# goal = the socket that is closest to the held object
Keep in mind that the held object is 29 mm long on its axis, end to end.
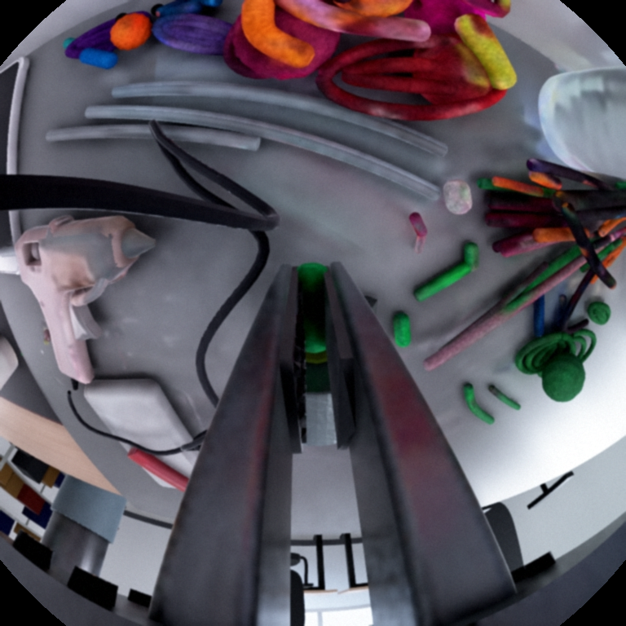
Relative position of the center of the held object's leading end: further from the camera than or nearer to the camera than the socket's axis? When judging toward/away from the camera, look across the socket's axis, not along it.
nearer
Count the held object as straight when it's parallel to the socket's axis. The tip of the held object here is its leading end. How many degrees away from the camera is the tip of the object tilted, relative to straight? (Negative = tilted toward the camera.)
-4°
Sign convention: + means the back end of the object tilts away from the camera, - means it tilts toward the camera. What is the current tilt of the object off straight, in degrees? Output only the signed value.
+4
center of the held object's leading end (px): (314, 348)
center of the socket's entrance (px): (315, 346)
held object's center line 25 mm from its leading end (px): (311, 276)
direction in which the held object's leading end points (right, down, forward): [0.04, 0.91, 0.41]
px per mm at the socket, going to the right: 2.6
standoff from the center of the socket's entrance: 7 mm
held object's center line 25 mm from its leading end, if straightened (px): (313, 278)
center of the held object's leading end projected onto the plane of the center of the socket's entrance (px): (314, 363)
